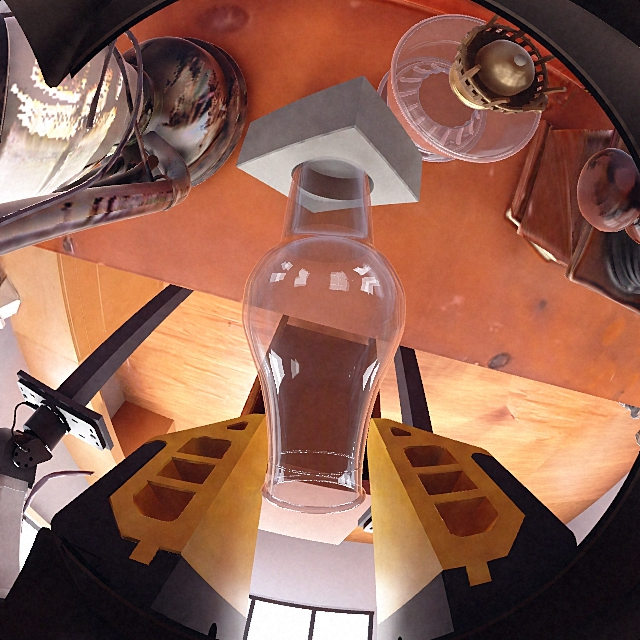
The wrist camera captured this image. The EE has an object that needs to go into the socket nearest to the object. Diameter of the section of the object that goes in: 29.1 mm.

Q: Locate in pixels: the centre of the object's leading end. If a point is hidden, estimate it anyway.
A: [330, 180]
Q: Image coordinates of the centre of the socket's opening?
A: [332, 181]
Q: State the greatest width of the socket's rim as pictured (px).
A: 84 px
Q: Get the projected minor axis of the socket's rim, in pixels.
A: 39 px
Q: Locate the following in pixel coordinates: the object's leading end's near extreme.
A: [334, 156]
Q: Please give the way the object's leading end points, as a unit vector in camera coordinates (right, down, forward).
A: [0.05, -0.98, 0.21]
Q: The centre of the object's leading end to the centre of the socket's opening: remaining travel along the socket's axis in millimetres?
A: 4.5 mm
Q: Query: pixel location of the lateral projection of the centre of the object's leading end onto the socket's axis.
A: [330, 191]
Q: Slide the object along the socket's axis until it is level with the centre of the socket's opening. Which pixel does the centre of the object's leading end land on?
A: [332, 170]
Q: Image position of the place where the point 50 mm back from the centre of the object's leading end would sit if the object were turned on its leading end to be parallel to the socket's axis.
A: [305, 315]
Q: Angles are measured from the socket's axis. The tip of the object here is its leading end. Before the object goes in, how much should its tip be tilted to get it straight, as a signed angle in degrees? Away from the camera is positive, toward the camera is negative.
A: -9.5°
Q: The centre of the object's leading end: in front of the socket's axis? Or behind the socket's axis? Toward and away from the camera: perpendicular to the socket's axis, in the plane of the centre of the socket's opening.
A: In front
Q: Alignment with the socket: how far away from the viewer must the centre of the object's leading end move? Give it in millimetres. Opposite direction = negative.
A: 9.1
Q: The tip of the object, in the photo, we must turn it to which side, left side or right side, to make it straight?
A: right
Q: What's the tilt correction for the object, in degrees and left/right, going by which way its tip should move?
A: 6.6° right
